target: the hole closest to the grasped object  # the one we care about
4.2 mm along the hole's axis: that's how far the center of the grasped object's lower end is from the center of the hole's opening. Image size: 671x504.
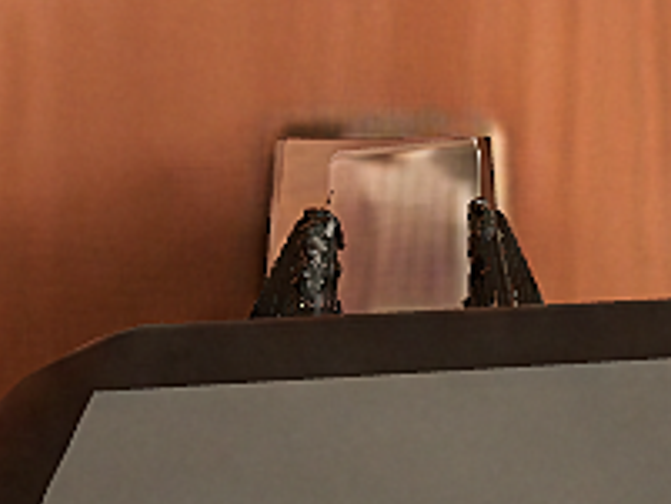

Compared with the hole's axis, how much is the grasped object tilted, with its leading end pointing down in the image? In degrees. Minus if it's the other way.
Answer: -10.2
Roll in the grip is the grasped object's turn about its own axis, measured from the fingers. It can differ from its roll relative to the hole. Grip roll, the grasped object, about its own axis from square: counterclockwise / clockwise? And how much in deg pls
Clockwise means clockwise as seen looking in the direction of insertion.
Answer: counterclockwise, 1.1°
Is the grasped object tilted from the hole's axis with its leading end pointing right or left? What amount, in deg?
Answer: right, 0.9°
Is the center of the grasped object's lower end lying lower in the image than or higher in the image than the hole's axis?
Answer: lower
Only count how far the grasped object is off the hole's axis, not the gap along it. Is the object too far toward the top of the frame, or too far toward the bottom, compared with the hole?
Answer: Too far toward the bottom
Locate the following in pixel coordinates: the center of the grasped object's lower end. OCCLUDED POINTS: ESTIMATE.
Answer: (403,250)
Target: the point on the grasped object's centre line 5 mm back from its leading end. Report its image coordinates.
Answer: (403,260)
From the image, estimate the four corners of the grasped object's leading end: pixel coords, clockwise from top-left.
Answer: (323,142), (477,137), (480,353), (331,362)
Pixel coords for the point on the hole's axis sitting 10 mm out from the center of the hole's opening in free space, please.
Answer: (381,242)
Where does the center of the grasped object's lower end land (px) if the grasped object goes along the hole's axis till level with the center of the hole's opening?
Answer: (403,247)
